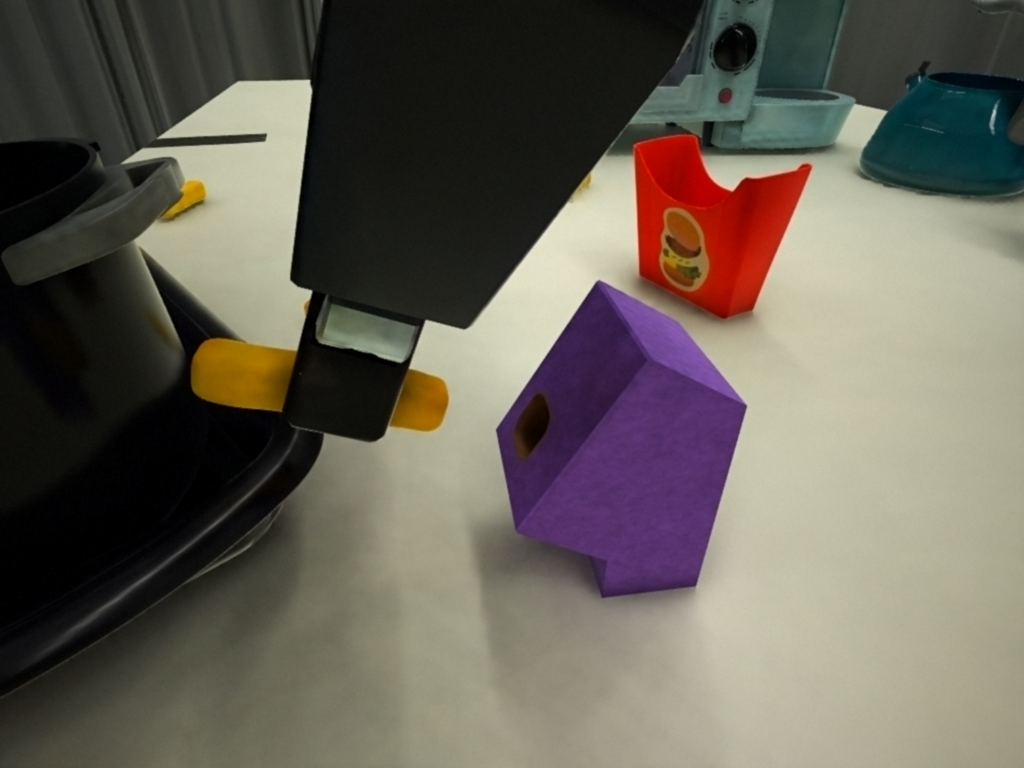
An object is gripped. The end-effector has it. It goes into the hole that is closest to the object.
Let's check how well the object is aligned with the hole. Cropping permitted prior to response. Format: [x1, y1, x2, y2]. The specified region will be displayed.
[220, 130, 620, 530]
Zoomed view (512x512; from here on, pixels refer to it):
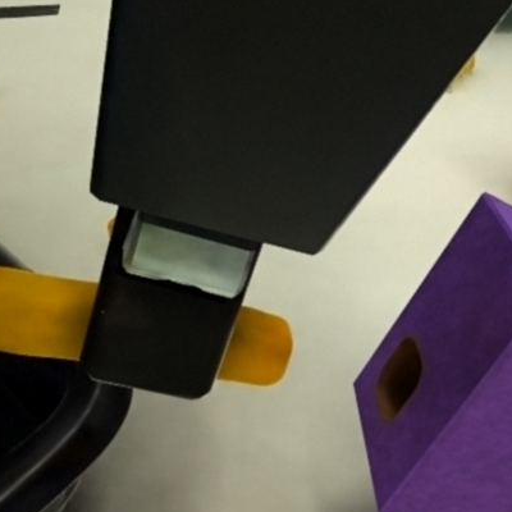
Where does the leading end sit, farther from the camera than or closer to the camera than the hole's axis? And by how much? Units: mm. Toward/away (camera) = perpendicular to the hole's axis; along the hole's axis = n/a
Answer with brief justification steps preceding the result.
Leading end at (289, 352), hole at (398, 378)
Gap along the axis ≈ 20.7 mm
Pushed straight in, it lands at (384, 388)
Its miss has a component of 9.3 px farther from the camera
Scale that way ≈ 2.25 px/mm
Offset = 9.3 / 2.25 = 4.1 mm
Answer: 4.1 mm farther
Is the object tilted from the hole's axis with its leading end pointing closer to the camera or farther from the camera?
closer
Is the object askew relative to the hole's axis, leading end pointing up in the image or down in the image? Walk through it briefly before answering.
Leading end at (289, 352)
30 mm back along its center line: (119, 326)
If it were straight, that would be at (129, 291)
The difference has a component of 36.6 px down in the image
At about 5.88 px/mm, that's 36.6 / 5.88 = 6.2 mm
Its tail end leans asin(6.2 / 30) = 12° that way, so its leading end points up in the image
Answer: up
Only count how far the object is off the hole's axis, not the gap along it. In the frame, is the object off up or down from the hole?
down
